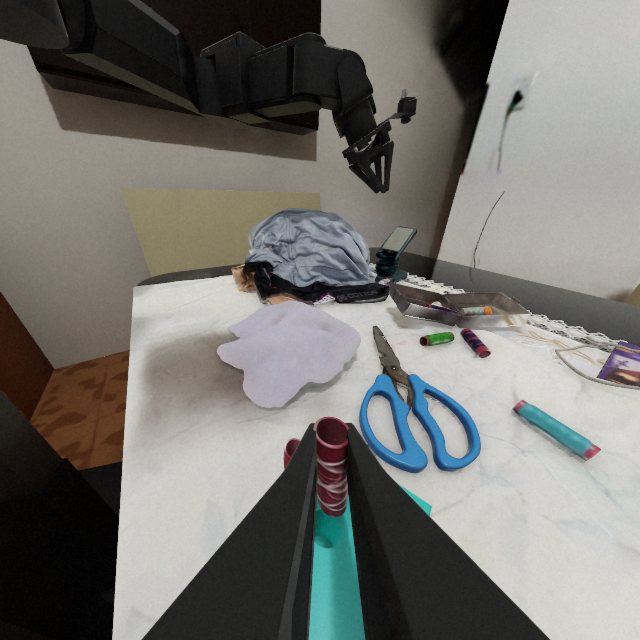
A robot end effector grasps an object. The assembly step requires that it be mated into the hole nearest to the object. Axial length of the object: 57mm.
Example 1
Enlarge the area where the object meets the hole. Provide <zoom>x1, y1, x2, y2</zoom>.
<zoom>240, 390, 420, 570</zoom>
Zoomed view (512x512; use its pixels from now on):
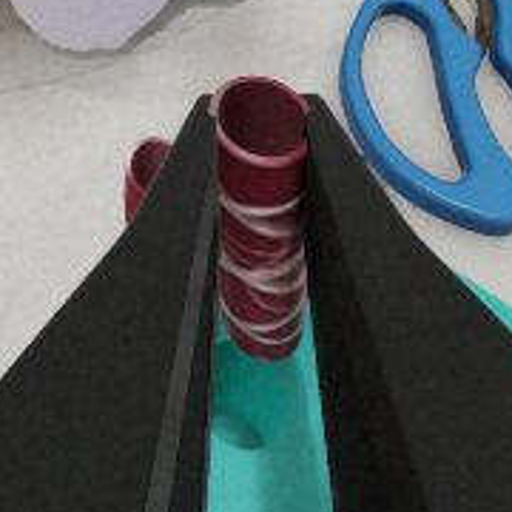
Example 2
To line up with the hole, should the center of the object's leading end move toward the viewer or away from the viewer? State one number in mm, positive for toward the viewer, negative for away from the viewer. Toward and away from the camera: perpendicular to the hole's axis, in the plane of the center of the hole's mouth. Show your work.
Bottom at (261, 315), hole at (240, 392)
Gap along the axis ≈ 10.9 mm
Pushed straight in, it lands at (258, 343)
Its miss has a component of 52.2 px away from the viewer
Scale that way ≈ 6.67 px/mm
Offset = 52.2 / 6.67 = 7.8 mm
Answer: 7.8
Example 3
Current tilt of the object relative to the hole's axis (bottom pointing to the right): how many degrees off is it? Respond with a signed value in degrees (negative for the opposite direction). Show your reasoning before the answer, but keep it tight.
Bottom at (261, 315)
50 mm back along its center line: (261, 146)
If it were straight, that would be at (281, 147)
The difference has a component of 19.5 px to the left
At about 6.93 px/mm, that's 19.5 / 6.93 = 2.8 mm
Its top leans asin(2.8 / 50) = 3° that way, so its bottom points to the right
Answer: 3
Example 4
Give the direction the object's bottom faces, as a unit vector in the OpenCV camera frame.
[0.03, 0.88, 0.48]
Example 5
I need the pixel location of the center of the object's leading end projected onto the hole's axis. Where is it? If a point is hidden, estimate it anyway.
(242, 365)
